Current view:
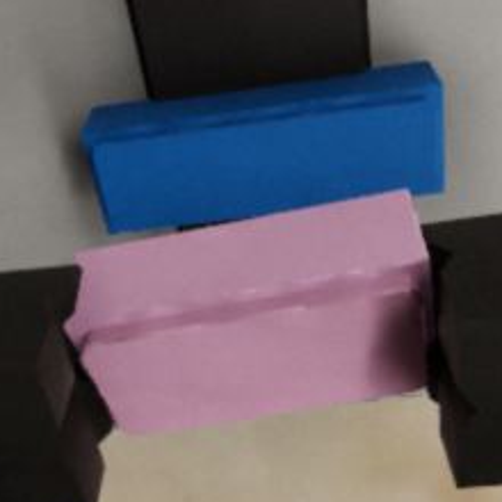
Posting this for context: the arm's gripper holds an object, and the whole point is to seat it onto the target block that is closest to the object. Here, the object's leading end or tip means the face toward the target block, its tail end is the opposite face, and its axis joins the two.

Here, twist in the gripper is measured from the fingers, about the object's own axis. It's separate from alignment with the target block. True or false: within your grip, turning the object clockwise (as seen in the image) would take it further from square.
False

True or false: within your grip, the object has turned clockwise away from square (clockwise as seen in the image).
False

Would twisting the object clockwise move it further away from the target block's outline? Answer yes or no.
No

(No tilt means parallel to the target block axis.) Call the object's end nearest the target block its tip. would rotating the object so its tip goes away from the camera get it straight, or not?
yes

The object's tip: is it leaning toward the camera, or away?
toward

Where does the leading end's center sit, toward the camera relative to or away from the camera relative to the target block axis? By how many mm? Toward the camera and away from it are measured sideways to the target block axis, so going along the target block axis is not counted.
1.9 mm toward

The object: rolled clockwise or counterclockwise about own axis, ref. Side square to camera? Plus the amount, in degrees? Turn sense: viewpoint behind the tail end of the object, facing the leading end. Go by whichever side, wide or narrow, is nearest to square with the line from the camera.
10.2° counterclockwise

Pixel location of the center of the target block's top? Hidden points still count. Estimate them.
(266, 170)

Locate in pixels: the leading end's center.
(255, 282)

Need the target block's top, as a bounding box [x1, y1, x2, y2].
[86, 96, 440, 236]

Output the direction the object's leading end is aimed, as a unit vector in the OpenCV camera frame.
[-0.04, -0.67, 0.74]

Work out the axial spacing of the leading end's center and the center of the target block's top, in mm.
30.2

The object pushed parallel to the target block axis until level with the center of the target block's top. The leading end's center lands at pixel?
(254, 157)
